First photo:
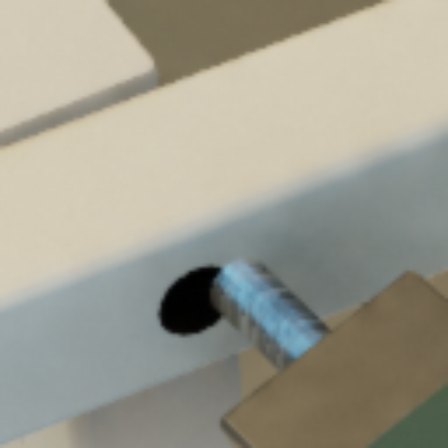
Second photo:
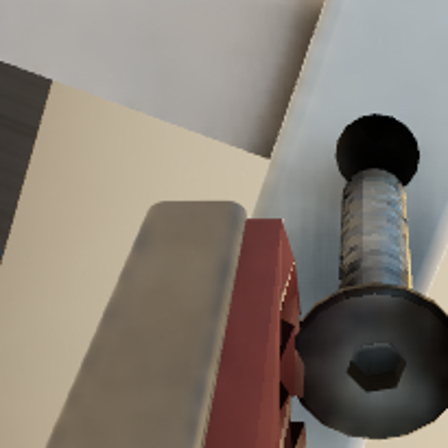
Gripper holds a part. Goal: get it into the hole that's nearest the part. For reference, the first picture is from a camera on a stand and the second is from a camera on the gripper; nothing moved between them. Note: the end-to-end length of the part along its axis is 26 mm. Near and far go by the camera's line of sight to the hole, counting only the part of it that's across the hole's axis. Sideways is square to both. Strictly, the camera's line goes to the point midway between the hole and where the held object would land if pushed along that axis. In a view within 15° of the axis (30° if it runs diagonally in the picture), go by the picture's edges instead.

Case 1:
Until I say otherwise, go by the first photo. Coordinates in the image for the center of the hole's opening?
(197, 300)

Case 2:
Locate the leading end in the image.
(235, 283)

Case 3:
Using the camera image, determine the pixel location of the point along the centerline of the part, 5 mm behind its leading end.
(268, 314)

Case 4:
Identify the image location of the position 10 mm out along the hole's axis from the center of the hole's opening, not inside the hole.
(261, 380)

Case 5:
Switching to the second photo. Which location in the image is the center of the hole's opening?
(377, 155)

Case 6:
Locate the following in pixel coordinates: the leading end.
(373, 195)

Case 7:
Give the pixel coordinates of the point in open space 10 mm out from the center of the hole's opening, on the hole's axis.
(359, 197)

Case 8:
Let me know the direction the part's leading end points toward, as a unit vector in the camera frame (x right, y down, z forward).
[0.02, -0.44, 0.90]

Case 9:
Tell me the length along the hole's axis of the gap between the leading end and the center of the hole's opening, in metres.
0.001 m

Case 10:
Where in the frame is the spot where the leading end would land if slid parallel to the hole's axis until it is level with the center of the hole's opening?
(374, 192)

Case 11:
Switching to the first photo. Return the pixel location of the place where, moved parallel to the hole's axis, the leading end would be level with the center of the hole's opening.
(231, 278)

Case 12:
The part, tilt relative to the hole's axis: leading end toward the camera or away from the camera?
Away

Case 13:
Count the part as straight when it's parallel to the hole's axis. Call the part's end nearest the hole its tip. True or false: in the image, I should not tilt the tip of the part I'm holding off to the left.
True
